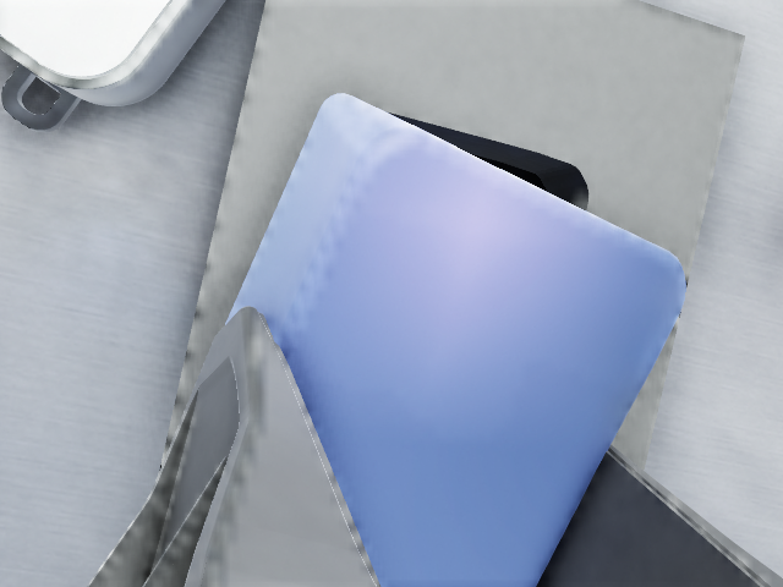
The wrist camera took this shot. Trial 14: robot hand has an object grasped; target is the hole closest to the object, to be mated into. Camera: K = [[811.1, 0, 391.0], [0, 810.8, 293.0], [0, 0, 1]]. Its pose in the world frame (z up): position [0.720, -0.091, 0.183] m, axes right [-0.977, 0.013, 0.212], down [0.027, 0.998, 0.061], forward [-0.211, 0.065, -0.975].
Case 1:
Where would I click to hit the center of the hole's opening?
[421, 314]
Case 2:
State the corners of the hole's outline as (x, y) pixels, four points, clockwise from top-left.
[319, 91], [596, 168], [515, 518], [233, 470]
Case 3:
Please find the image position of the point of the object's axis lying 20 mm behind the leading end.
[419, 376]
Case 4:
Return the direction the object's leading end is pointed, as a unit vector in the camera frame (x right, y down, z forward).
[-0.34, -0.29, 0.89]
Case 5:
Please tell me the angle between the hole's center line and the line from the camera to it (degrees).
15°
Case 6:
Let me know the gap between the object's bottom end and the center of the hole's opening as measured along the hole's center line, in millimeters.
11.6 mm
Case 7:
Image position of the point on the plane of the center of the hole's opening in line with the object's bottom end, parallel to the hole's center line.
[368, 329]
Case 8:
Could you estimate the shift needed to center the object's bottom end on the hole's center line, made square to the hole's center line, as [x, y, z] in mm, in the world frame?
[-11.1, -2.7, 0.0]
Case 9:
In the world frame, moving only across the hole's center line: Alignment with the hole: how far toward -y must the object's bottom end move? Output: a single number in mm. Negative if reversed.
+2.7
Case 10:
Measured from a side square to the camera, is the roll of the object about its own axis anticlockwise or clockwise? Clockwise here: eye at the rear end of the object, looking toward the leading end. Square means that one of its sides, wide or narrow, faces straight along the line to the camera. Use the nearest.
anticlockwise
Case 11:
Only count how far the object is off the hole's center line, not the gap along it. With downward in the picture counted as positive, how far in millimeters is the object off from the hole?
+2.8 mm
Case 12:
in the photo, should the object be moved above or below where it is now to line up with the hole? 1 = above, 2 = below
1
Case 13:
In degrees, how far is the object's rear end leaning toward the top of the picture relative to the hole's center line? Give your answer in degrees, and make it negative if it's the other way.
-14
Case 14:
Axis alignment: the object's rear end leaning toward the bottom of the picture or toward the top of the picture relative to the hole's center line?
down
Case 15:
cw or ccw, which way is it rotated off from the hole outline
cw
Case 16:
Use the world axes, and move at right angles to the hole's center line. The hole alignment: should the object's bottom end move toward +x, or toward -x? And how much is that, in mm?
-x, 11.1 mm
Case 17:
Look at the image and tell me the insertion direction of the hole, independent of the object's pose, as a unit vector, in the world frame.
[0.00, 0.00, -1.00]
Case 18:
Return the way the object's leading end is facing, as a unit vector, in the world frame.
[0.14, -0.24, -0.96]
